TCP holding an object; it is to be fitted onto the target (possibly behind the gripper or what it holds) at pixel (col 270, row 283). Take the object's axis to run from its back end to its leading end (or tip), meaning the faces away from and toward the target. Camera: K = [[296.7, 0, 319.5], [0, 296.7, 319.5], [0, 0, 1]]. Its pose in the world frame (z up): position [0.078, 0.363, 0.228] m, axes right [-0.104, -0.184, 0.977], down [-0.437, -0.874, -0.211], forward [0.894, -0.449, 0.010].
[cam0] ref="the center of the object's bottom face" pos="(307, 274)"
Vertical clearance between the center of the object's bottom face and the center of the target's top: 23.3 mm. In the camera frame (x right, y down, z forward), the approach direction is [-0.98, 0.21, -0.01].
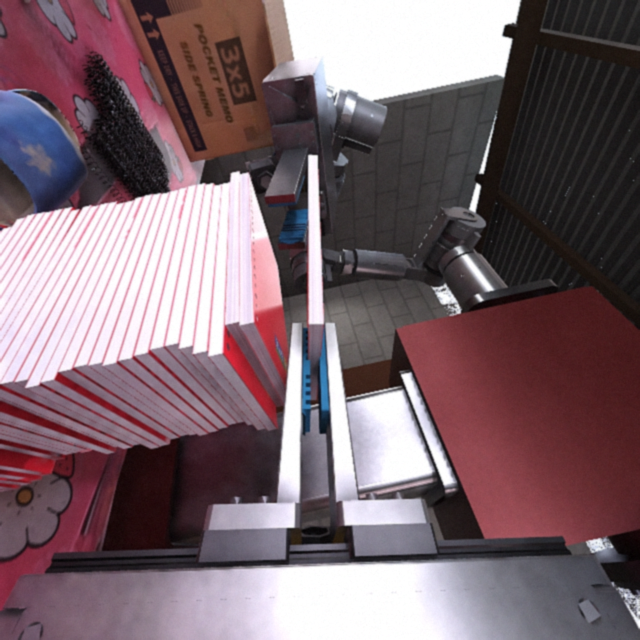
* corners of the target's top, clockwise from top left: (248, 171), (278, 266), (295, 408), (254, 322)
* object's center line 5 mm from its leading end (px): (316, 274)
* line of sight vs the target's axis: 83°
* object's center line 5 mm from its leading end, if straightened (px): (315, 272)
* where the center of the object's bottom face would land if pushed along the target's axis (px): (270, 282)

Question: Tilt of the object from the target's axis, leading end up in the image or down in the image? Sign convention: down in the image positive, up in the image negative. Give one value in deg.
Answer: -13

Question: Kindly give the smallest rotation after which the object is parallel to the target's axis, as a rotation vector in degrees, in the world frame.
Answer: [-12, 4, 0]

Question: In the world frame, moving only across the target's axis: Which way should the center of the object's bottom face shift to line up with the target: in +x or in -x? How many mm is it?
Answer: +x, 1.0 mm

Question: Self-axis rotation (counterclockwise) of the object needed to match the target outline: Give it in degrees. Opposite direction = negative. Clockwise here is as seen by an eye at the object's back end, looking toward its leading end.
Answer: -5

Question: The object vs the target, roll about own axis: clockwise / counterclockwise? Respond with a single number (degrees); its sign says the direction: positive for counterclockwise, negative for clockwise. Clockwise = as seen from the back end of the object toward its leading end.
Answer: +5

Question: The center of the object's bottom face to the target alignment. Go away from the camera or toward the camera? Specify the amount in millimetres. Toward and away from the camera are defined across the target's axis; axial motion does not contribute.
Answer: Unclear from this view: probably between 7.0 mm toward and 14.0 mm away. I'd look again from closer, or from another side.

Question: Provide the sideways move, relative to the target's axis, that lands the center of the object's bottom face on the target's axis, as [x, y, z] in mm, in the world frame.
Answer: [1.0, -1.0, 0.0]
